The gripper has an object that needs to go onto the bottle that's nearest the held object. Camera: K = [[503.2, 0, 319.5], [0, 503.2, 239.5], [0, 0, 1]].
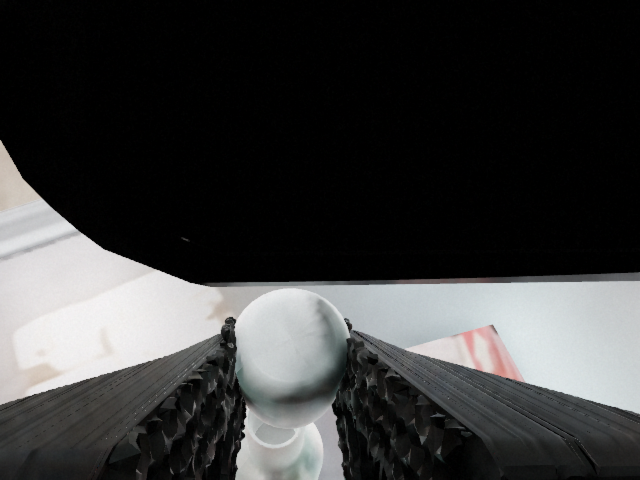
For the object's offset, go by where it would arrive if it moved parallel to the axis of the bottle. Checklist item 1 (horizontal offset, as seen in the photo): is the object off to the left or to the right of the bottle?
Right
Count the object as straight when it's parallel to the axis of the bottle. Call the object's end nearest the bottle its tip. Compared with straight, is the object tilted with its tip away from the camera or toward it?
It's tilted with its tip away from the camera.
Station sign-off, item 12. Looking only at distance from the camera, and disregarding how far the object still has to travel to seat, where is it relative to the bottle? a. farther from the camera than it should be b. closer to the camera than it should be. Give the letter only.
b
